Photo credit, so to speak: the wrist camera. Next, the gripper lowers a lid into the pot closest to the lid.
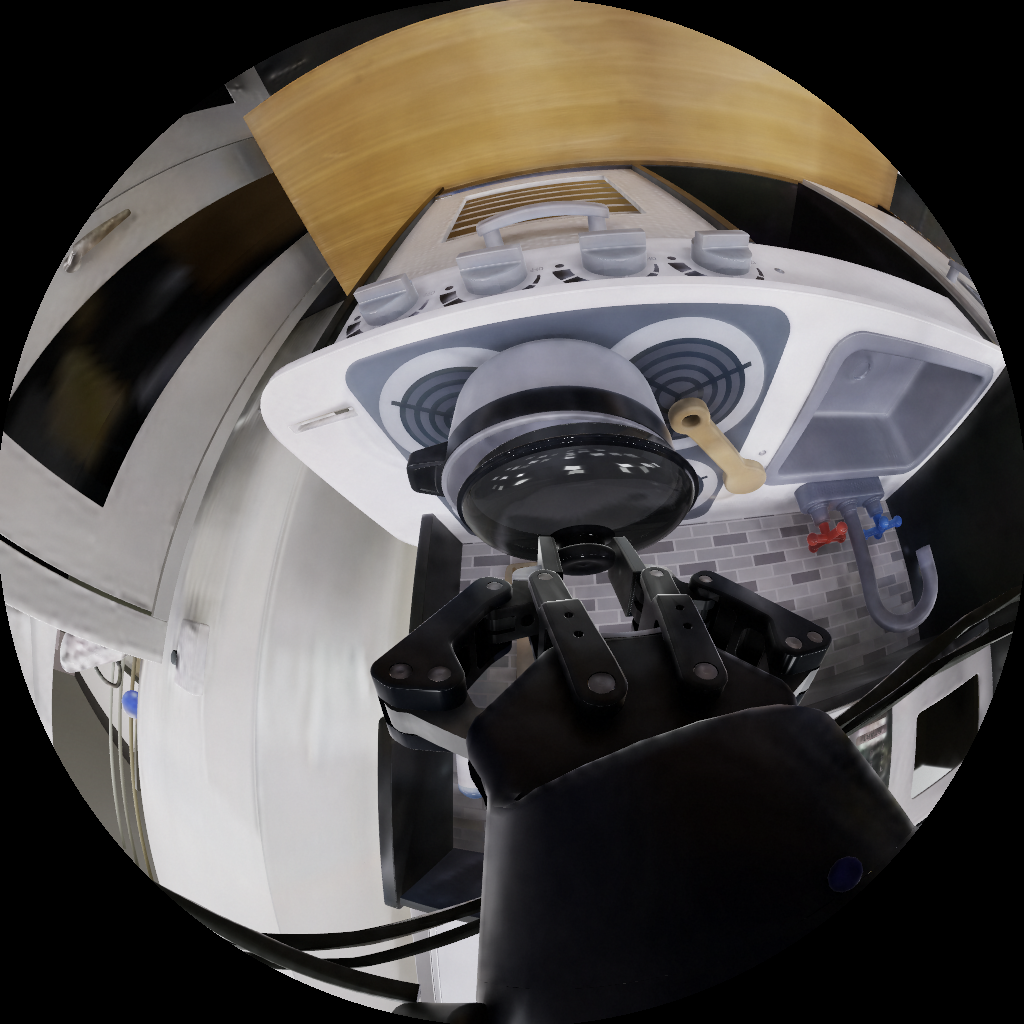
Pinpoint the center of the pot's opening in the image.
(561, 494)
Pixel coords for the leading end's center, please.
(577, 493)
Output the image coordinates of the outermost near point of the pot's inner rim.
(551, 420)
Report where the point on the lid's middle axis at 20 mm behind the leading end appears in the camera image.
(580, 529)
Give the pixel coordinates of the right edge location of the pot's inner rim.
(670, 487)
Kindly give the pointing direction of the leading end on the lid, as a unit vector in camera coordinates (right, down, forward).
[0.01, -0.89, 0.45]
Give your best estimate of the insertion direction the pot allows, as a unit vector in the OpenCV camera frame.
[0.01, -0.90, 0.44]
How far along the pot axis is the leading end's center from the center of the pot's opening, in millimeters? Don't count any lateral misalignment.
2.6 mm
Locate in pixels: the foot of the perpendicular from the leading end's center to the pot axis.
(561, 499)
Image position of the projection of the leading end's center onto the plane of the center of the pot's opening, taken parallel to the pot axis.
(577, 489)
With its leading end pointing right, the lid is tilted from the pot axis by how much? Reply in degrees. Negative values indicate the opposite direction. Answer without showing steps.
0
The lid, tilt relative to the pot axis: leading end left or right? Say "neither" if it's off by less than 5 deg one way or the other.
neither
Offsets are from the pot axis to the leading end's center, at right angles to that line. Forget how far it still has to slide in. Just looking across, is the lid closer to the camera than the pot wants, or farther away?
closer
